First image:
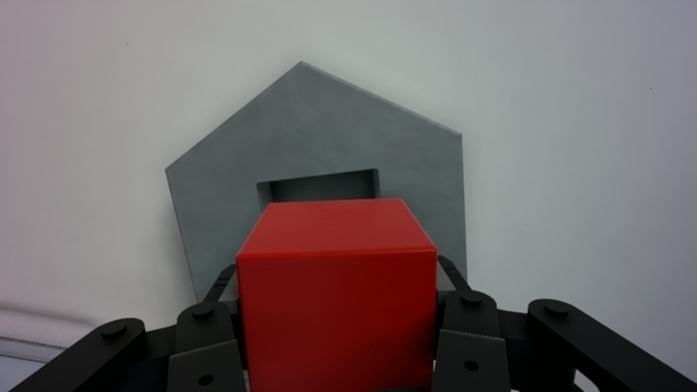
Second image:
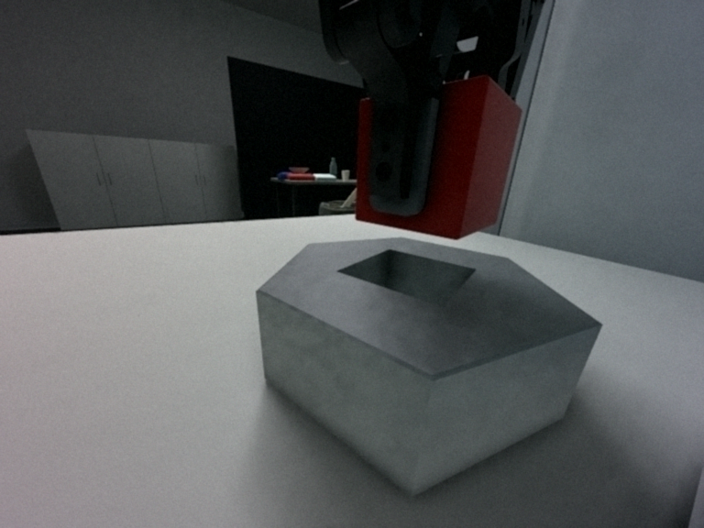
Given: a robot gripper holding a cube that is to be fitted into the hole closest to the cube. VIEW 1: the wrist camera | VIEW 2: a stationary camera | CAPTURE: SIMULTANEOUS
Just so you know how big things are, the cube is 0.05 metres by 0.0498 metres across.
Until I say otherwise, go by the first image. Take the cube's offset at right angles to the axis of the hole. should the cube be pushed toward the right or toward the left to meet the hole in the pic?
toward the left

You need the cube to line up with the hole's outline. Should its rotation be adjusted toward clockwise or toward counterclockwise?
It should be adjusted toward counterclockwise.

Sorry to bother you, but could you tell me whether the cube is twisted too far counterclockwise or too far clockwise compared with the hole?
Clockwise

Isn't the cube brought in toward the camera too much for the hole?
No

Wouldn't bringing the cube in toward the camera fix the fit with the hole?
Yes

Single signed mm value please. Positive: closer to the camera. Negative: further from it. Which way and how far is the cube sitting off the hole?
-3.0
